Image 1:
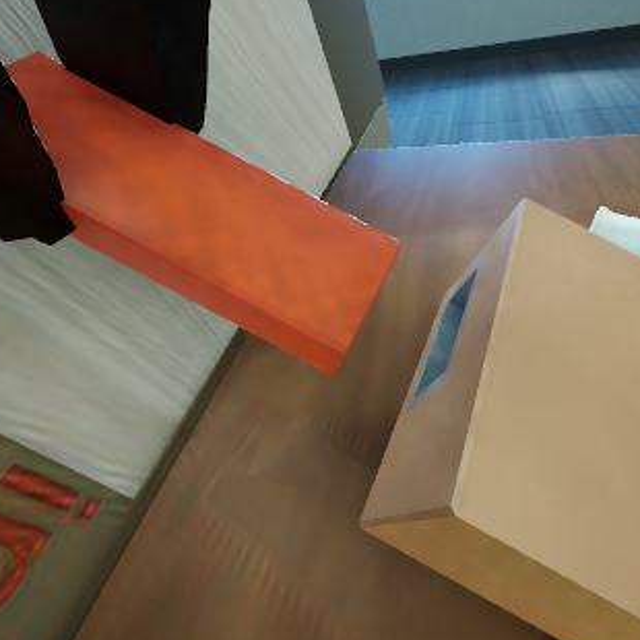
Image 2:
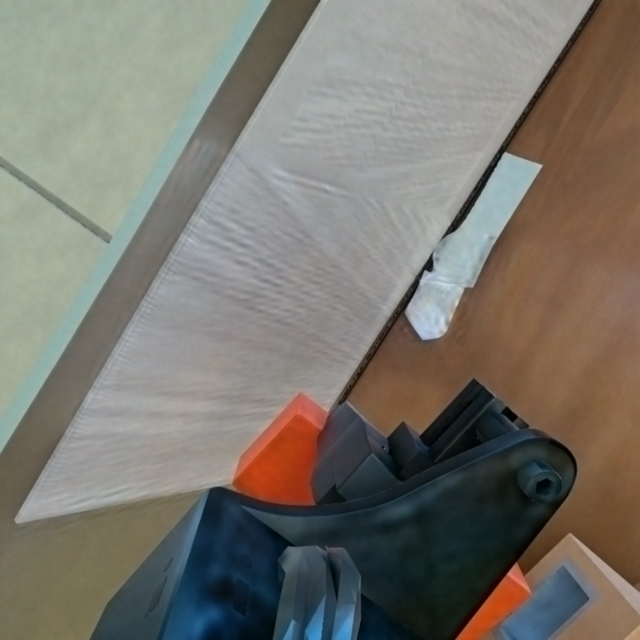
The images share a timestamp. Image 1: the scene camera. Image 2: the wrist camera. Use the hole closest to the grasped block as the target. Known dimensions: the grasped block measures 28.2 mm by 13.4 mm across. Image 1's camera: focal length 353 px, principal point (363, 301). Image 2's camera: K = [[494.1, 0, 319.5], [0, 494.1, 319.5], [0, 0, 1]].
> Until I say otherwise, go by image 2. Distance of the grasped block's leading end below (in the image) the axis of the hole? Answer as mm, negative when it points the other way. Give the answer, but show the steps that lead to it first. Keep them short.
Leading end at (490, 605), hole at (541, 613)
Gap along the axis ≈ 17.5 mm
Pushed straight in, it lands at (529, 636)
Its miss has a component of 26.1 px toward the bottom of the picture
Scale that way ≈ 3.32 px/mm
Offset = 26.1 / 3.32 = 7.9 mm
Final answer: +7.9
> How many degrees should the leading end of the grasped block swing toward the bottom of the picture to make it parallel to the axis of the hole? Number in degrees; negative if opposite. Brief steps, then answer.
Leading end at (490, 605)
50 mm back along its center line: (367, 512)
If it were straight, that would be at (369, 509)
The difference has a component of 3.9 px toward the bottom of the picture
At about 3.6 px/mm, that's 3.9 / 3.6 = 1.1 mm
Its tail end leans asin(1.1 / 50) = 1° that way, so its leading end points toward the top of the picture
Final answer: +1
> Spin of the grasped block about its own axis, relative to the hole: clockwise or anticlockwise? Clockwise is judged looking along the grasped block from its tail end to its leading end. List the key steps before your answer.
Across its leading end, its midline runs from (457, 632) to (524, 577)
Matched to the hole, that would run from (458, 636) to (522, 573)
So it's rolled about 7° clockwise
Final answer: Clockwise
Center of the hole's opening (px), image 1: (447, 329)
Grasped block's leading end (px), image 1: (369, 308)
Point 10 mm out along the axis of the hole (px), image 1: (407, 308)
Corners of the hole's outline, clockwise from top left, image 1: (478, 266), (445, 371), (413, 398), (448, 301)
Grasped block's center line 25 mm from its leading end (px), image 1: (261, 251)
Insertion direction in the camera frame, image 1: [0.88, 0.47, -0.03]
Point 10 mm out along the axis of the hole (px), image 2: (519, 595)
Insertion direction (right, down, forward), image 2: [0.75, 0.64, 0.16]
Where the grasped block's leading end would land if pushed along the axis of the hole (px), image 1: (445, 349)
